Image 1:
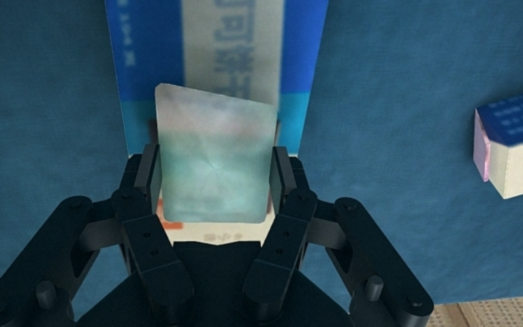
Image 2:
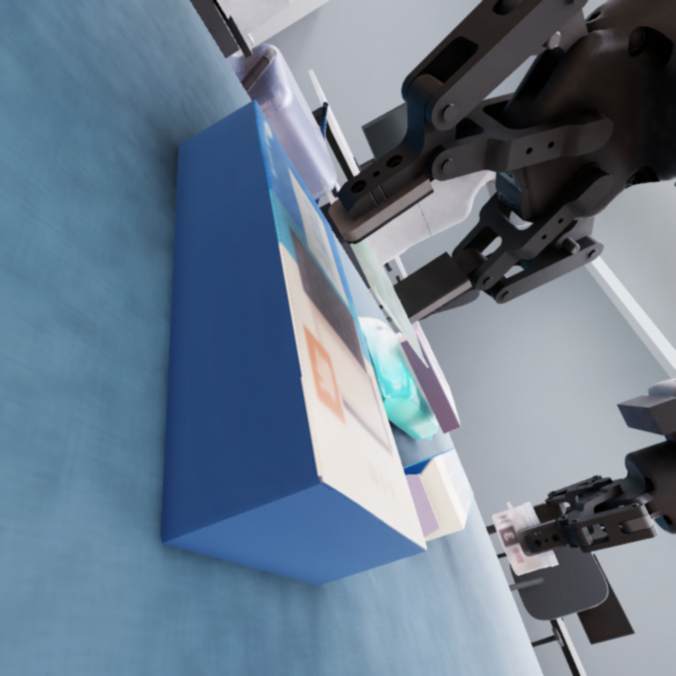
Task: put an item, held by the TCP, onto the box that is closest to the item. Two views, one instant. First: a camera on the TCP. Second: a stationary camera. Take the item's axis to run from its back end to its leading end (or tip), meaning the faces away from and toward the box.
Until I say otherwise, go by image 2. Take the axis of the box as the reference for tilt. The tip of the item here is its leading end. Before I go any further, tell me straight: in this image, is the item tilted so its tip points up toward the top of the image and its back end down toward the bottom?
No
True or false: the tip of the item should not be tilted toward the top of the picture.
False
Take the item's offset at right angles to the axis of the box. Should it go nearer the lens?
No
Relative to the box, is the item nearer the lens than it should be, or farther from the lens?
Nearer
